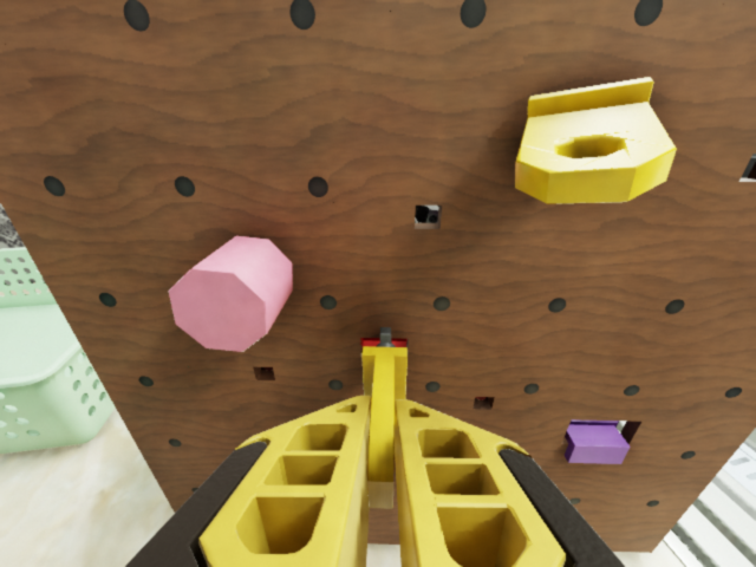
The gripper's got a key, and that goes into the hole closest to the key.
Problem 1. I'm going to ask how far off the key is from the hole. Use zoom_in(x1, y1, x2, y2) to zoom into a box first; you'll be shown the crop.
zoom_in(290, 310, 510, 530)
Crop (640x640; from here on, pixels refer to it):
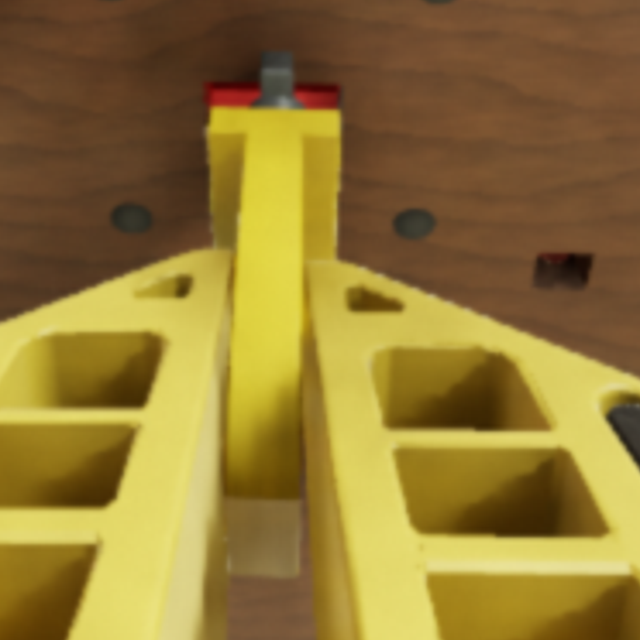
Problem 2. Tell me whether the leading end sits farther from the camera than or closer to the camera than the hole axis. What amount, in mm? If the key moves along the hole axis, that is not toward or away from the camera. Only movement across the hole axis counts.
Closer, 2.7 mm
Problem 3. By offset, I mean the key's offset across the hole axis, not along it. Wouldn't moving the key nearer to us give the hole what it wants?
No
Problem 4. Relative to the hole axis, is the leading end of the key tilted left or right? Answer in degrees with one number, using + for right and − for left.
+1.0
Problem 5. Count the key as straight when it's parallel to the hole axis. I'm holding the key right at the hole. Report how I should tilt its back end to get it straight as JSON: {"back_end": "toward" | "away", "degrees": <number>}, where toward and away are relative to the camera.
{"back_end": "toward", "degrees": 2.5}
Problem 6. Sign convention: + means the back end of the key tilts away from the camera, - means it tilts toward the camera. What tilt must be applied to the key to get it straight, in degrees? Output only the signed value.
-2.5
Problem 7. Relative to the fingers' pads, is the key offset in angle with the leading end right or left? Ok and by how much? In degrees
Right, 1.3°
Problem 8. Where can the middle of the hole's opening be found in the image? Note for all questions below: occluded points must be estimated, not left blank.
(273, 110)
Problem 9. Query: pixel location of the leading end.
(277, 99)
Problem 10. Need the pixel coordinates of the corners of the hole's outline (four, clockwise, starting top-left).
(203, 82), (344, 84), (341, 137), (205, 135)
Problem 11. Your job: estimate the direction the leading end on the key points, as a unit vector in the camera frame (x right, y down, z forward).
[0.04, -0.51, 0.86]
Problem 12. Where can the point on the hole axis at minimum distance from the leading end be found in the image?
(273, 115)
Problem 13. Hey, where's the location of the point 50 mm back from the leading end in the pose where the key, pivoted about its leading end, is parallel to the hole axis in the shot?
(274, 488)
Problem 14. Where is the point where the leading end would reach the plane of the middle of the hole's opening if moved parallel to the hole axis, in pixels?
(277, 94)
